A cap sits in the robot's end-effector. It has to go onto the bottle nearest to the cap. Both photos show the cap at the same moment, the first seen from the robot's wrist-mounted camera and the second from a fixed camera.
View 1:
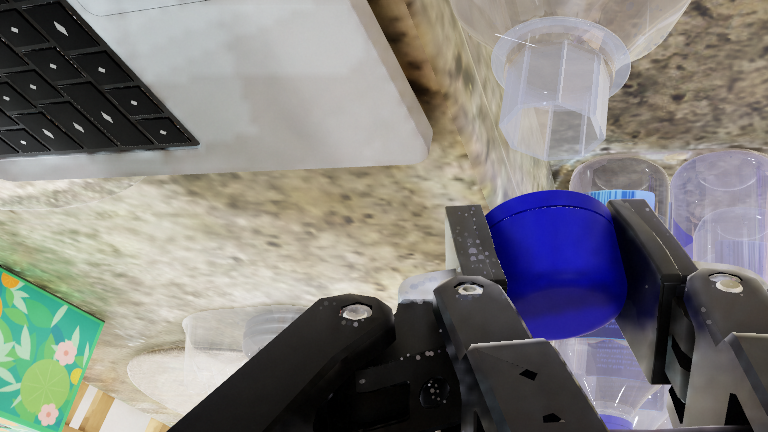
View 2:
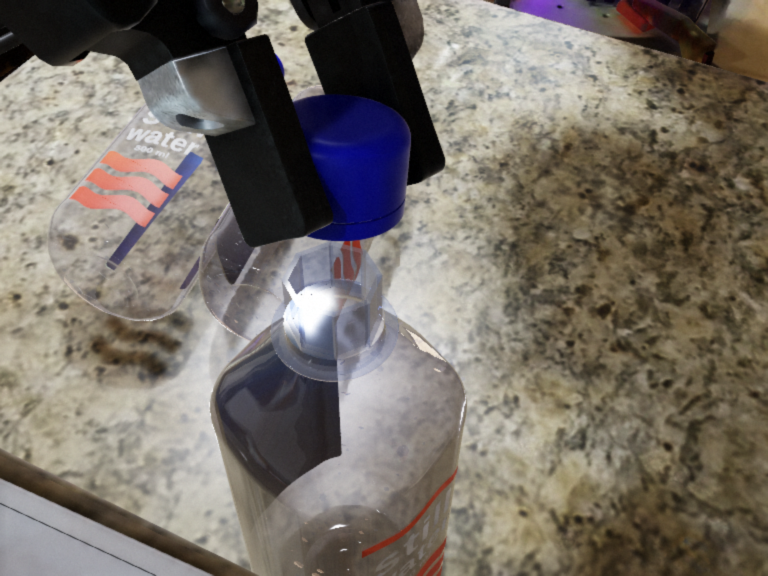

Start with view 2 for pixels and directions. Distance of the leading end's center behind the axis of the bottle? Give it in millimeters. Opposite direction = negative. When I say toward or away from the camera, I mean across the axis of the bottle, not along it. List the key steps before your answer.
View 2: leading end at (336, 205), bottle at (332, 277)
View 1: leading end at (542, 230), bottle at (551, 132)
Let g be the gap along the axis, d the offset away from view 2's camera, and s the offset to the right in view 2
s ≈ 1.8 mm
In view 2 it looks 15.4 mm out along the axis: 0.66 g + 0.75 d - 0.01 s = 15.4
In view 1 it looks 21.0 mm out along the axis: 0.81 g - 0.38 d + 0.43 s = 21.0
Solving: g = 24.5 mm, d = -1.0 mm
Answer: -1.0
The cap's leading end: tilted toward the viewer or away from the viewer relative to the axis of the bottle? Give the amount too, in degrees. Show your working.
If it were straight, the cap would be seen about 46° from end-on
It's seen about 60° from end-on
Its tail end leans 60 - 46 = 14° away from the viewer, so its leading end points toward the viewer
Answer: 14° toward
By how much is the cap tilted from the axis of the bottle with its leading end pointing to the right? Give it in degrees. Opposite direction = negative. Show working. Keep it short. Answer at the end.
Leading end at (336, 205)
20 mm back along its center line: (340, 119)
If it were straight, that would be at (333, 132)
The difference has a component of 7.5 px to the right
At about 5.0 px/mm, that's 7.5 / 5.0 = 1.5 mm
Its tail end leans asin(1.5 / 20) = 4° that way, so its leading end points to the left
Answer: -4
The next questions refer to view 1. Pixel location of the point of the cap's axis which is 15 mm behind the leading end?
(552, 290)
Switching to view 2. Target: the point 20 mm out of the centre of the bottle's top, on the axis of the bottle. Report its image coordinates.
(329, 217)
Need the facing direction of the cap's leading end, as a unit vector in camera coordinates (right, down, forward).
[-0.07, 0.81, 0.58]
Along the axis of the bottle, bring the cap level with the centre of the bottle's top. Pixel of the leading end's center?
(339, 279)
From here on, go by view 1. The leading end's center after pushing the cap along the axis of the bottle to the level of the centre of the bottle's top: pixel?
(553, 137)
